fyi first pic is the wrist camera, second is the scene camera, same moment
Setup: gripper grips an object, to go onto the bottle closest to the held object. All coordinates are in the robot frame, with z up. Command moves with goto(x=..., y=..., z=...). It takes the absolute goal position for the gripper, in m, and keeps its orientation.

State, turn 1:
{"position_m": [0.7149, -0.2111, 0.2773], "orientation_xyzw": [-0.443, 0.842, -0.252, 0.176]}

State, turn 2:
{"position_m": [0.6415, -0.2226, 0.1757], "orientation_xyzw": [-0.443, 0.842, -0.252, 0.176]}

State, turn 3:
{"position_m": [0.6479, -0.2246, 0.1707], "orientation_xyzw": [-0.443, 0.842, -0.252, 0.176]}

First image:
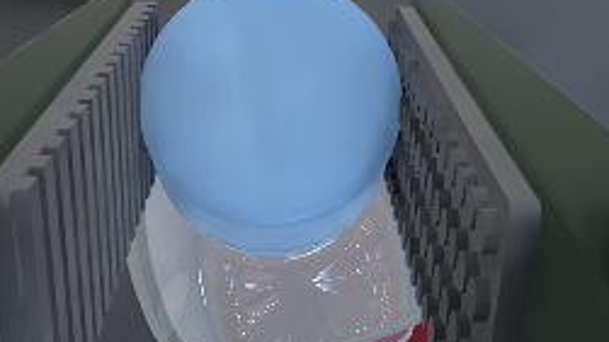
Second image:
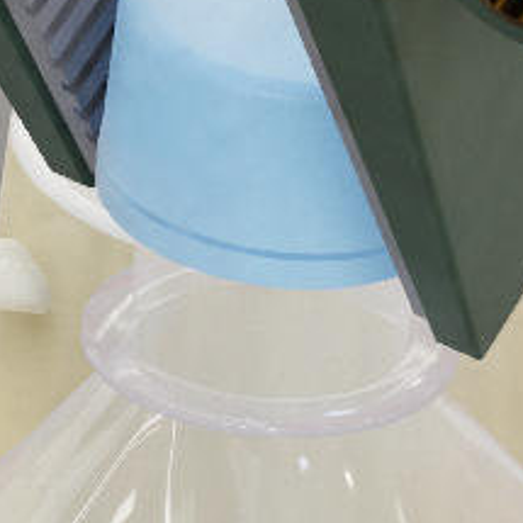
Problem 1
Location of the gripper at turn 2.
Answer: [0.6415, -0.2226, 0.1757]
